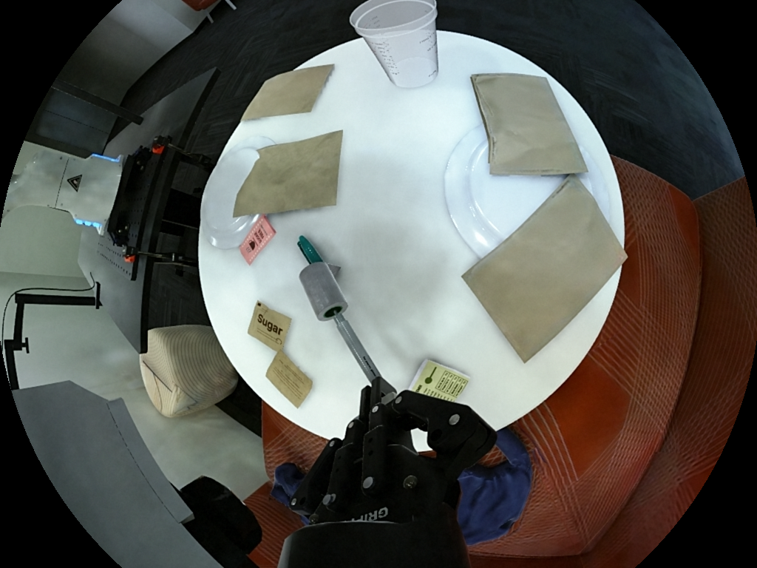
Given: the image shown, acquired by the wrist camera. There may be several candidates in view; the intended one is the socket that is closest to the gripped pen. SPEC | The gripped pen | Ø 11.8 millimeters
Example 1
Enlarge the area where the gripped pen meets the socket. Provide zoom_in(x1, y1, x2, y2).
zoom_in(290, 270, 390, 370)
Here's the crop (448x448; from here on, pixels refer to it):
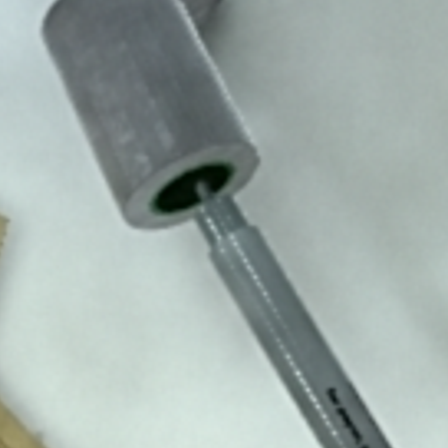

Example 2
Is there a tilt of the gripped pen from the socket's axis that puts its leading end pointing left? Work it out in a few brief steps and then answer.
Leading end at (198,181)
50 mm back along its center line: (324,394)
If it were straight, that would be at (313,401)
The difference has a component of 12.7 px right
At about 5.39 px/mm, that's 12.7 / 5.39 = 2.4 mm
Its back end leans asin(2.4 / 50) = 3° that way, so its leading end points left
Answer: yes
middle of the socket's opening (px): (192,188)
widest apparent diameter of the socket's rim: 82 px
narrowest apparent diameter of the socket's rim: 33 px
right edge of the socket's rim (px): (229,170)
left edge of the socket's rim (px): (156,207)
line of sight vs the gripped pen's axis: 65°
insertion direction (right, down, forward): [-0.48, -0.78, 0.41]
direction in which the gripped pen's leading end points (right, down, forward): [-0.52, -0.74, 0.42]
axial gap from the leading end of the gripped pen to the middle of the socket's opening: 0.9 mm
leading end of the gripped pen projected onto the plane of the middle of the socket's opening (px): (196,178)
